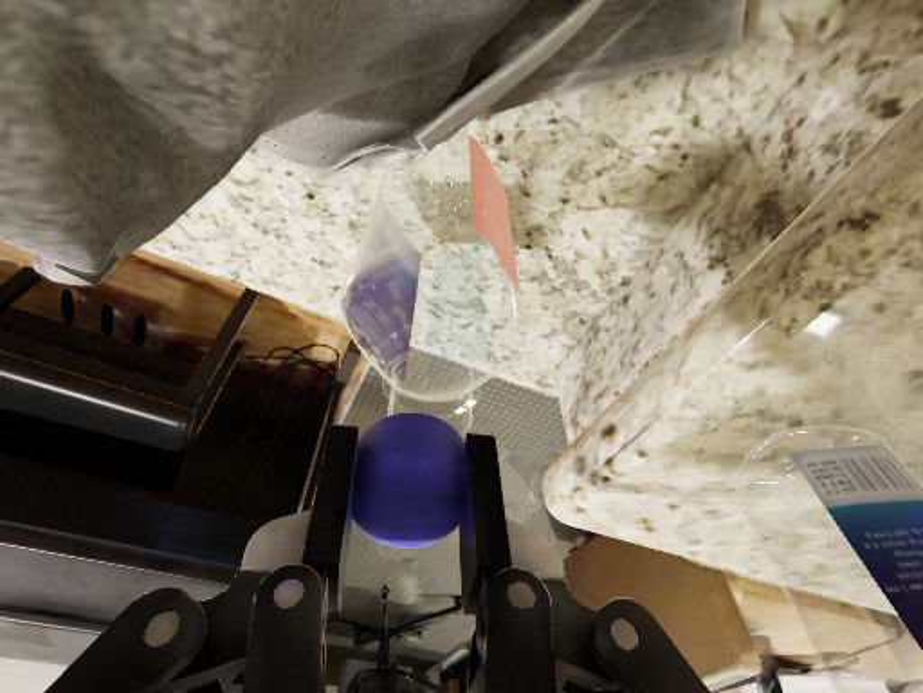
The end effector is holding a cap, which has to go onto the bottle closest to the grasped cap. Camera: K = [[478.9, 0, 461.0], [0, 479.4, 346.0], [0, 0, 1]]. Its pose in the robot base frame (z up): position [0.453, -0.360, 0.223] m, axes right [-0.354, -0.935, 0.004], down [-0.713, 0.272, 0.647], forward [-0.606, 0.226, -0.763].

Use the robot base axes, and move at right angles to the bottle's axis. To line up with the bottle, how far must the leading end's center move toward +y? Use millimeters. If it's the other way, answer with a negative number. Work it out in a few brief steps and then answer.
Move to the right ≈ 4.3 mm, along [-0.45, -0.89, 0.00]
Move away from the viewer ≈ -2.4 mm, along [-0.89, 0.45, 0.00]
y: 4.3 × -0.89 + -2.4 × 0.45 = -4.9 mm
So: -4.9

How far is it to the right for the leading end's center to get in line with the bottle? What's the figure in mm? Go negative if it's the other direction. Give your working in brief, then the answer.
Leading end at (411, 458), bottle at (429, 419)
Gap along the axis ≈ 12.4 mm
Pushed straight on, it lands at (415, 424)
Its miss has a component of 14.4 px to the left
Scale that way ≈ 3.34 px/mm
Offset = 14.4 / 3.34 = 4.3 mm
So: +4.3

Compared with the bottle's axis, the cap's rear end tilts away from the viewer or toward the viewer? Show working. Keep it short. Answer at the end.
Leading end at (411, 458)
20 mm back along its center line: (408, 511)
If it were straight, that would be at (406, 524)
The difference has a component of 10.3 px toward the viewer
At about 2.15 px/mm, that's 10.3 / 2.15 = 4.8 mm
Its rear end leans asin(4.8 / 20) = 14° that way, so its leading end points away from the viewer
So: Toward

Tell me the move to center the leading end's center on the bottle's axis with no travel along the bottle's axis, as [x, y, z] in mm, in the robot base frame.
[0.2, -4.9, 0.0]

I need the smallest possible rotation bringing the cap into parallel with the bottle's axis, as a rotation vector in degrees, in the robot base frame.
[-7, -12, 0]

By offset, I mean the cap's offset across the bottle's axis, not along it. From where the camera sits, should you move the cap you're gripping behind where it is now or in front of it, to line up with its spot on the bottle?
In front

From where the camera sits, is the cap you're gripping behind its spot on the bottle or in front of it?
Behind

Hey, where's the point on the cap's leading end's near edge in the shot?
(414, 411)

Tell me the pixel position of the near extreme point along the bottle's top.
(432, 389)

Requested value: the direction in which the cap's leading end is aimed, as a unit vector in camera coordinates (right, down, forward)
[-0.05, -0.45, 0.89]

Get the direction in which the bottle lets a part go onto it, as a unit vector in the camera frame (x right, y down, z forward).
[0.00, -0.65, 0.76]
